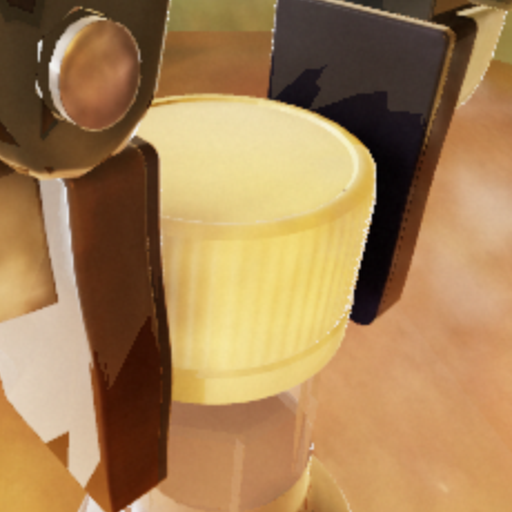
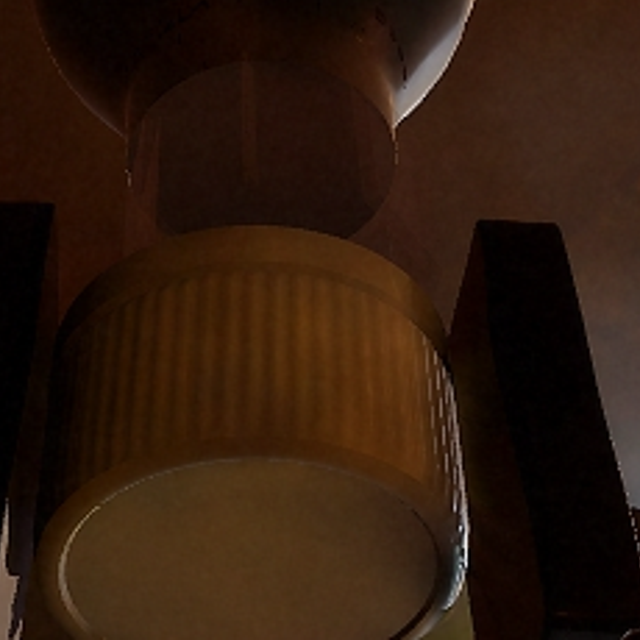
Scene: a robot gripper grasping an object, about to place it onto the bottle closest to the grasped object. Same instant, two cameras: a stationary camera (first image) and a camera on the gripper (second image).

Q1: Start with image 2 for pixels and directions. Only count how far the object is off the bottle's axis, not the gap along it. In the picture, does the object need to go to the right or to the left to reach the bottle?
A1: It needs to go to the right.

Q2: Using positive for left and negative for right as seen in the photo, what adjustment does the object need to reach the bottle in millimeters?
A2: -3 mm

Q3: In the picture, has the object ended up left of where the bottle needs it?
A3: Yes

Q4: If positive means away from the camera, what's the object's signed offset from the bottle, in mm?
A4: +3 mm

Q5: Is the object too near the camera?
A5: No

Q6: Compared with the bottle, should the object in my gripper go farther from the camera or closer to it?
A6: It should go closer to the camera.
